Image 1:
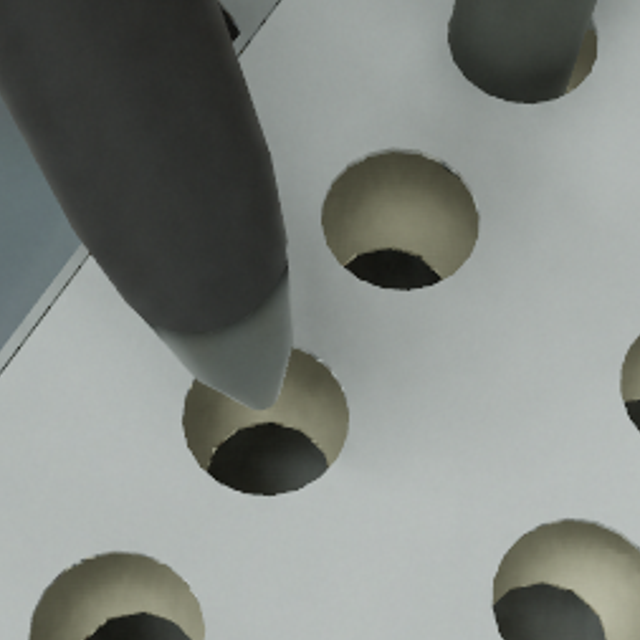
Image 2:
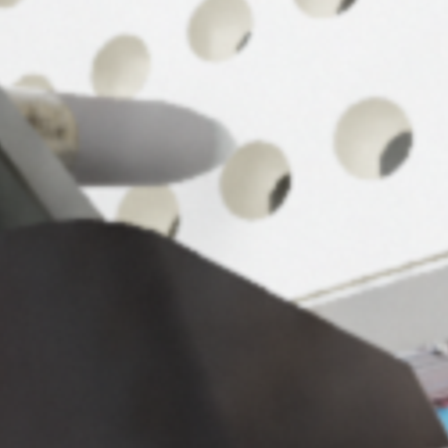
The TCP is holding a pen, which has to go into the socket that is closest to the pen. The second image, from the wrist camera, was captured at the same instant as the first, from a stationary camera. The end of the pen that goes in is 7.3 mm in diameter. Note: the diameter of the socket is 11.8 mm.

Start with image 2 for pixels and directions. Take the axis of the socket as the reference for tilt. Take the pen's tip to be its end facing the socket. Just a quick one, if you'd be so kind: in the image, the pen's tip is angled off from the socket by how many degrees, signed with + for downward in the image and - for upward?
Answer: -11°

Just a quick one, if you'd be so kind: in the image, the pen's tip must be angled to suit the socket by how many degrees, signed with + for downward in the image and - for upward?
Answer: +11°

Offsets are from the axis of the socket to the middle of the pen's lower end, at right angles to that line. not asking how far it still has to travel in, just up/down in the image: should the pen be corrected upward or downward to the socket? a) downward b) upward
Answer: a

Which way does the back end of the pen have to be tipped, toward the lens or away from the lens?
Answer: Away from the lens

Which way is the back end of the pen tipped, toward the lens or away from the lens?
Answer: Toward the lens

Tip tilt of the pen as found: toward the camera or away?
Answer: As found, the tip is tilted 9° away from the camera.

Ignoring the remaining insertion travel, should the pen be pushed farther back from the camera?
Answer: Yes.

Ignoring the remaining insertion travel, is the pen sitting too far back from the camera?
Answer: No.

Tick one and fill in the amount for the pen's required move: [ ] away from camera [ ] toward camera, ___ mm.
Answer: Away from camera, 0.9 mm
